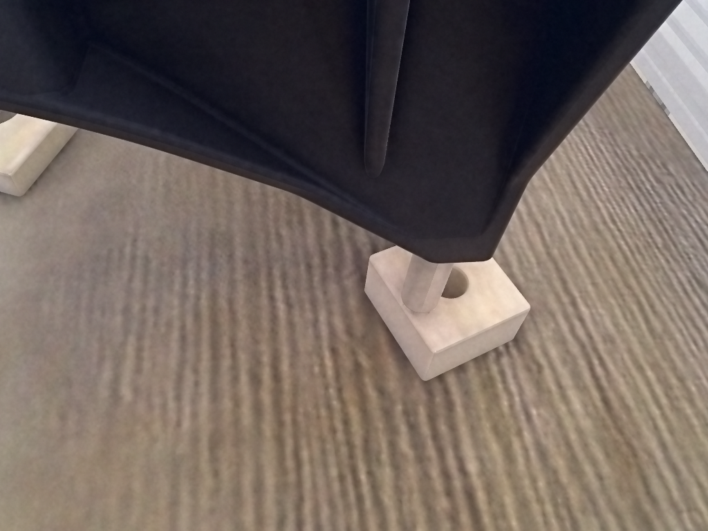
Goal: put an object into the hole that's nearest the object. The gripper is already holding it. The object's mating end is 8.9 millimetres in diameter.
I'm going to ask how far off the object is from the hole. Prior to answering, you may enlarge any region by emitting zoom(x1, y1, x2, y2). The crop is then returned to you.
zoom(340, 240, 490, 390)
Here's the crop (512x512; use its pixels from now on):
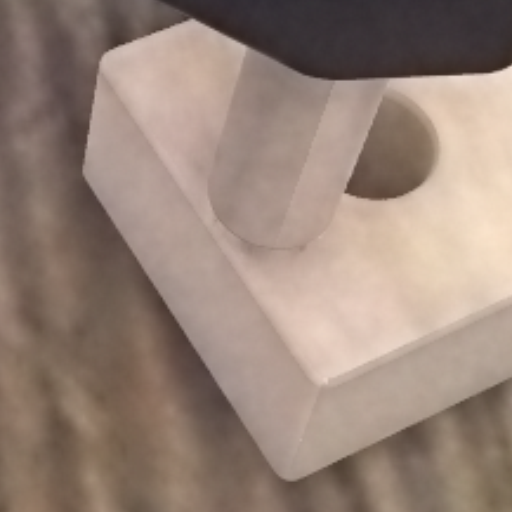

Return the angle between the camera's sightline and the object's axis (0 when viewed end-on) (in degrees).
34°

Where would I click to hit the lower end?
[270, 196]

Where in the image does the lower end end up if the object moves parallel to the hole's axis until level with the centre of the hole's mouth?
[263, 222]

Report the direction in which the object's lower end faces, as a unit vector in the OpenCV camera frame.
[-0.09, 0.57, 0.82]

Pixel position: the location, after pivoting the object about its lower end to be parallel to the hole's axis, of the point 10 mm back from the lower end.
[296, 109]

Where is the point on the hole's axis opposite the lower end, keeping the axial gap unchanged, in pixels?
[379, 111]

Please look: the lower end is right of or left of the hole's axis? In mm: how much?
Left, 5.2 mm

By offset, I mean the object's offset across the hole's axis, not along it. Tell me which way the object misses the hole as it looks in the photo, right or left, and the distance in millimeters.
Left, 5.2 millimeters

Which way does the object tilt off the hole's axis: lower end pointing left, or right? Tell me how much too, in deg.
Left, 1°

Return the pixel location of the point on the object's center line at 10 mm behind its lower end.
[298, 113]

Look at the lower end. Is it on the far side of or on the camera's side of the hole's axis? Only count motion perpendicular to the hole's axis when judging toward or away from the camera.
Camera's side

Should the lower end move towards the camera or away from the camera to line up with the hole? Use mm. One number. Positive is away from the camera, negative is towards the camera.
9.8

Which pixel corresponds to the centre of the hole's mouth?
[369, 137]

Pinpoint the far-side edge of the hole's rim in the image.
[385, 85]
